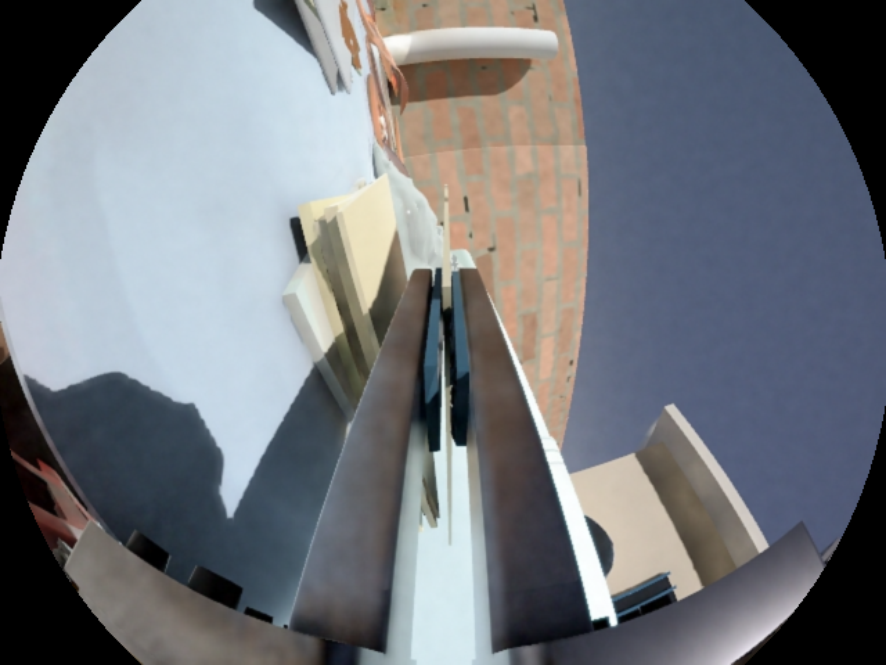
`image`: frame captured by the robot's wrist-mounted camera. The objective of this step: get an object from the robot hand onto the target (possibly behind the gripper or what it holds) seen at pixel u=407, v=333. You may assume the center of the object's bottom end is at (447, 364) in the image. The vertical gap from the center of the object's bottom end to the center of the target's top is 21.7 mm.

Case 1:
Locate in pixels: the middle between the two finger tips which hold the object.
(445, 297)
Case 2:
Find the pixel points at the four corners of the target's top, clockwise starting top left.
(341, 210), (386, 172), (425, 365), (440, 518)
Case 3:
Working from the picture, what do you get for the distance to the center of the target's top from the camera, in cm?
19.9 cm
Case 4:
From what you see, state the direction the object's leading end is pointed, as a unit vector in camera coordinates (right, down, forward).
[-1.00, 0.01, 0.02]
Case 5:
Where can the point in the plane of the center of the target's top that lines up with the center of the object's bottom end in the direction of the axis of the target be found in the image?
(413, 369)
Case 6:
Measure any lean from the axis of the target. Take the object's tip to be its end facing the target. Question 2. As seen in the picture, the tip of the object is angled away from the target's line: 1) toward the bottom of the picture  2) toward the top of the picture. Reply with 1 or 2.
2
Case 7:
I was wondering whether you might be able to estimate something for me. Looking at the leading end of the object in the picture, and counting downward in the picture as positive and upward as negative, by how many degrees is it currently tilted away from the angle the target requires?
-9°
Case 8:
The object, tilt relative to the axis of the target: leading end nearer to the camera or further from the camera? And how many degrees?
1° further
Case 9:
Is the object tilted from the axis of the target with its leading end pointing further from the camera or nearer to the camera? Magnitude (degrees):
1° further
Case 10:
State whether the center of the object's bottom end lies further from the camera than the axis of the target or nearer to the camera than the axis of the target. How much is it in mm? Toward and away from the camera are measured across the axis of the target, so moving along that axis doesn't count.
Can't tell exactly from this view: probably between 10.0 mm nearer and 21.0 mm further. I'd look again from closer, or from another side.
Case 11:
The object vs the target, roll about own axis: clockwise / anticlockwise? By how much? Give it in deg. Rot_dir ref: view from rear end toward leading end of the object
1° anticlockwise
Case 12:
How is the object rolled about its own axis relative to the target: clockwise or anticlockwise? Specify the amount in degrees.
1° anticlockwise
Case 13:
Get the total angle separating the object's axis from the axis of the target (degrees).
9
